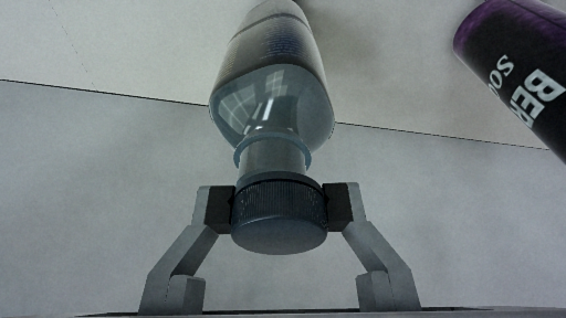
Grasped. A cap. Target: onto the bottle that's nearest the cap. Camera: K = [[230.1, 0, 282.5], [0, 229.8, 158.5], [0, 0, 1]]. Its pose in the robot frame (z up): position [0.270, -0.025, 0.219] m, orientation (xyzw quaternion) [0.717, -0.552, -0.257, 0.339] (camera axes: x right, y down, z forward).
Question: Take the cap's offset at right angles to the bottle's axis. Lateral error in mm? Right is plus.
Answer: 3 mm
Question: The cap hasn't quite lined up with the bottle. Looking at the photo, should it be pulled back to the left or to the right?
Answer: It should be pulled back to the left.
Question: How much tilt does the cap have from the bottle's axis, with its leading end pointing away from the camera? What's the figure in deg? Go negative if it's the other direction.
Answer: 1
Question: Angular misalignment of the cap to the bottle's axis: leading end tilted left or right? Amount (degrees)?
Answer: 0 deg
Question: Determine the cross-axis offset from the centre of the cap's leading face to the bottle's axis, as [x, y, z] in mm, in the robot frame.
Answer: [-1.2, 3.3, 0.0]
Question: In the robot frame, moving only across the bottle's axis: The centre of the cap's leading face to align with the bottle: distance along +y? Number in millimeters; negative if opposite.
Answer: 3
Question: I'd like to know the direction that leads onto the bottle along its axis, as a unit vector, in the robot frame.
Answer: [0.00, 0.00, -1.00]
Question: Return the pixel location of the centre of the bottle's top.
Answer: x=271, y=189
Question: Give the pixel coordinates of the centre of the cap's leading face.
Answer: x=279, y=197
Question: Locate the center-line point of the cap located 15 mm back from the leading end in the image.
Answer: x=279, y=230
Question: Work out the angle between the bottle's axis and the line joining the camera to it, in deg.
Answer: 58 deg
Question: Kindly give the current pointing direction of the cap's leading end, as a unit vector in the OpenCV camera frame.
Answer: [-0.01, -0.76, 0.65]
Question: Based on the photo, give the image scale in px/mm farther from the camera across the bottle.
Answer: 1.2
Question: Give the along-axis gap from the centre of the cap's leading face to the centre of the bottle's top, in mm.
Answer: 4 mm
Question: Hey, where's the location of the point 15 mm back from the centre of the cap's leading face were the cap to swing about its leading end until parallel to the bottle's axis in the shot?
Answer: x=279, y=230
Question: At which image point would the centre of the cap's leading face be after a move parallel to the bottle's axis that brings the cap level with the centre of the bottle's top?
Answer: x=279, y=189
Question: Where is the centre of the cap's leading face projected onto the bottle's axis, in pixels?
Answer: x=271, y=198
